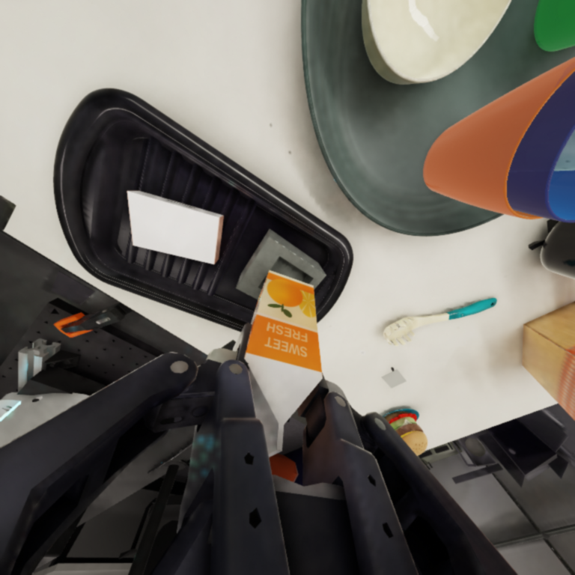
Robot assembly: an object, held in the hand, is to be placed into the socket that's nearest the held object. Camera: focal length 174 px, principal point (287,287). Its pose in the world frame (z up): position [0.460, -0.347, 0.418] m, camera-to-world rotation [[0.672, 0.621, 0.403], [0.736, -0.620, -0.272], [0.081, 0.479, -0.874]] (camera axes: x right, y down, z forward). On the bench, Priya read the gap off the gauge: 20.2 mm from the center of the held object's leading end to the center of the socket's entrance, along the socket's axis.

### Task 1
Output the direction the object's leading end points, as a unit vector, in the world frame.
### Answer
[-0.02, 0.21, -0.98]
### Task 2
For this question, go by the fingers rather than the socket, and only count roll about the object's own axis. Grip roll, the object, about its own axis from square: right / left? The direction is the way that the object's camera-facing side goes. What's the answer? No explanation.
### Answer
Left
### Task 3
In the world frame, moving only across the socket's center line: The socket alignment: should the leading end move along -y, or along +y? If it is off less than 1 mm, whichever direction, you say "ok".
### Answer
+y
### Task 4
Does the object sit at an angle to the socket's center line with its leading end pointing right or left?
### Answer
Right
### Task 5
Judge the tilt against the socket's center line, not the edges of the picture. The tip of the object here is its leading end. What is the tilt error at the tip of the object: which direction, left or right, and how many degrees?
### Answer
Right, 9°
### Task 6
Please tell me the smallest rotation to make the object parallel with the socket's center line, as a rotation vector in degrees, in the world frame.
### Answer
[-12, -1, 0]
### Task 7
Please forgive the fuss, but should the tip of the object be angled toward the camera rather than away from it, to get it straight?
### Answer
No
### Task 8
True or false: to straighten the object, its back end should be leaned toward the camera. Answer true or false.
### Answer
true
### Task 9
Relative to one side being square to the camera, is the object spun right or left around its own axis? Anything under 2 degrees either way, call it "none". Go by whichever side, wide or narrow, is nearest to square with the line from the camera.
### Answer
Right
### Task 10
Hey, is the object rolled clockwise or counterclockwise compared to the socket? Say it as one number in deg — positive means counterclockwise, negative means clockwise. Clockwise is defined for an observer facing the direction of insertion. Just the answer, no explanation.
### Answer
15
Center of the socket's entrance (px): (285,282)
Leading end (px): (284,293)
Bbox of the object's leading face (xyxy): [257, 269, 313, 313]
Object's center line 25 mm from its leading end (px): (281,314)
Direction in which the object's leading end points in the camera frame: [0.07, -0.61, 0.79]
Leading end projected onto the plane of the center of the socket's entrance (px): (282,283)
